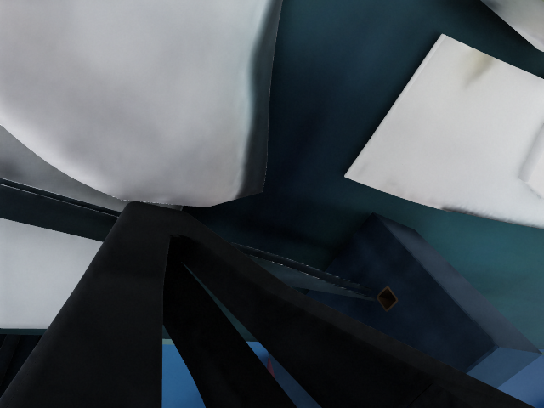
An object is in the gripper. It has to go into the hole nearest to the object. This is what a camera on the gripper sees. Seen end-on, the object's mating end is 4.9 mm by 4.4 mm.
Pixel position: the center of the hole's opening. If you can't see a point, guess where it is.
[386, 298]
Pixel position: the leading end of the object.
[372, 294]
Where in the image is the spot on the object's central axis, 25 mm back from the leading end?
[320, 280]
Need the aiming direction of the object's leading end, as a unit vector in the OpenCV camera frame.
[0.82, 0.31, 0.48]
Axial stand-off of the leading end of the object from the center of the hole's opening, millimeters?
2 mm
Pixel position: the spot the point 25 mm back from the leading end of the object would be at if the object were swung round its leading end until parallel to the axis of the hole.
[320, 282]
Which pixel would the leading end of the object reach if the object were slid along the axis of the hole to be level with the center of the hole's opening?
[376, 295]
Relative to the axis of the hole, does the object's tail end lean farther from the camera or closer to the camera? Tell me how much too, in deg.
0 degrees
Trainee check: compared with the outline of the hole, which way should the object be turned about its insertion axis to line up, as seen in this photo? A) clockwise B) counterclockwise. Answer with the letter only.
B
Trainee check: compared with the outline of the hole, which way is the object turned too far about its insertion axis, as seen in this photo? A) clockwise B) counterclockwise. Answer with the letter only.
A
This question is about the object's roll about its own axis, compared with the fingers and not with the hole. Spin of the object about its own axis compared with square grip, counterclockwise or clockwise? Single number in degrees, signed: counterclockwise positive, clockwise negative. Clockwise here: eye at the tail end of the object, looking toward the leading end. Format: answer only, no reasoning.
-18
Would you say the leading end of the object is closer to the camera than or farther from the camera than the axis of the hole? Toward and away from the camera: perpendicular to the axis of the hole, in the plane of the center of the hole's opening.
Farther
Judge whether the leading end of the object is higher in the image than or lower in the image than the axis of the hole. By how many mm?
0 mm
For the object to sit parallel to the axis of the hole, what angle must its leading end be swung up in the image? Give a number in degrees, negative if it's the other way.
1
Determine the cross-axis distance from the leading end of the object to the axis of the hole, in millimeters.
5
